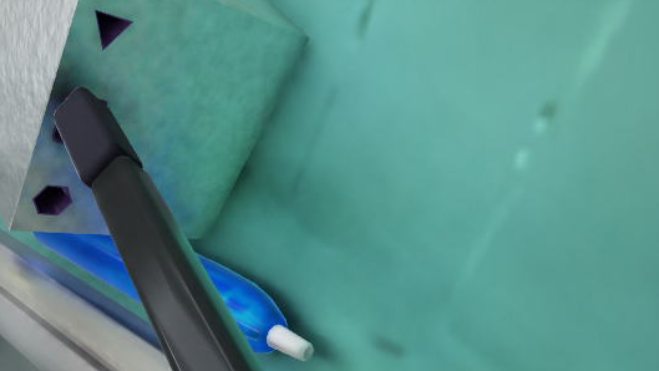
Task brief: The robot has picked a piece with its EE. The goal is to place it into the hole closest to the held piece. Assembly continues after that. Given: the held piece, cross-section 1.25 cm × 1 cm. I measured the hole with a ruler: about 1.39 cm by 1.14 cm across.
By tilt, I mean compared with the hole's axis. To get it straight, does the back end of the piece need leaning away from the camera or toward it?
Away from the camera
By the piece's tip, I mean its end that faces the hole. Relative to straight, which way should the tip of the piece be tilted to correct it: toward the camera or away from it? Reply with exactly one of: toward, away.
toward
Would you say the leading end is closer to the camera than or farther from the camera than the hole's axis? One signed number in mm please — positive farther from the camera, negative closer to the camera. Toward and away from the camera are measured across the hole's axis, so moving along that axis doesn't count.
-5.8
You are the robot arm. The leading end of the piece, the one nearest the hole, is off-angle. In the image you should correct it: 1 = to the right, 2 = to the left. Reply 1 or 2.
2
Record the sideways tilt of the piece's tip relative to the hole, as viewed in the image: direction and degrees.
Right, 3.7°
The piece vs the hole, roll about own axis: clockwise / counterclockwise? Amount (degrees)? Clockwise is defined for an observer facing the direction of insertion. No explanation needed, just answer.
25.4° clockwise
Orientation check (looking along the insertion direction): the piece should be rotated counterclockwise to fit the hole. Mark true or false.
True
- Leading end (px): [79, 110]
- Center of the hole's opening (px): [79, 121]
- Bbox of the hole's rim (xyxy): [52, 95, 105, 145]
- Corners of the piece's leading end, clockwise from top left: [78, 81], [107, 106], [79, 137], [49, 113]
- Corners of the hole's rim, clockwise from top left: [66, 95], [105, 103], [90, 145], [52, 140]
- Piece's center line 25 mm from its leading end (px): [100, 152]
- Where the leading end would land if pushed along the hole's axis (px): [73, 102]
